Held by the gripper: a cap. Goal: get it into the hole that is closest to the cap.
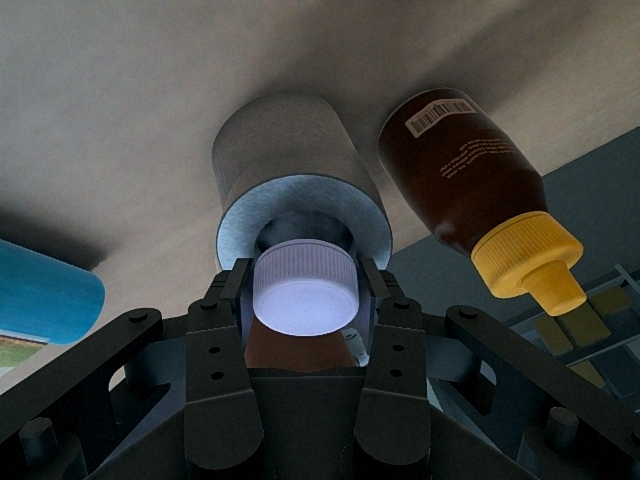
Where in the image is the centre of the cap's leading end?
(305, 271)
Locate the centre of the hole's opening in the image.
(305, 253)
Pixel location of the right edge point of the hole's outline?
(356, 252)
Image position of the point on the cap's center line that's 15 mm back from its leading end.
(305, 302)
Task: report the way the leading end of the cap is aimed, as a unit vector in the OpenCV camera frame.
[-0.03, -0.73, 0.69]
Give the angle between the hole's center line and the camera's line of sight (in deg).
37.7°
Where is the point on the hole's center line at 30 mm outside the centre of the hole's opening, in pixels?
(306, 305)
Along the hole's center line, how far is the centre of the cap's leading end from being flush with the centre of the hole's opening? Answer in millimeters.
6 mm
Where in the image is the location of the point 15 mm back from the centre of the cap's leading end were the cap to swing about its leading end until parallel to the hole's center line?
(305, 297)
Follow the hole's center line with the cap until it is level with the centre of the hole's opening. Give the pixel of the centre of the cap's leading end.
(305, 261)
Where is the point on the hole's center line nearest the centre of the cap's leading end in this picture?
(305, 263)
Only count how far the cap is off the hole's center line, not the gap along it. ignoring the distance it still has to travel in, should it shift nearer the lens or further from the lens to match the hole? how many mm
nearer the lens, 5 mm
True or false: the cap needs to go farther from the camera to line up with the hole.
False
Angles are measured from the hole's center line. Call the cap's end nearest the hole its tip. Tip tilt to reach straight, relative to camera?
10.7° away from the camera.
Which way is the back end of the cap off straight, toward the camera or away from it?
Away from the camera, by 10.7°.
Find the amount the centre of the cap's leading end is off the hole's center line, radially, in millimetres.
5 mm
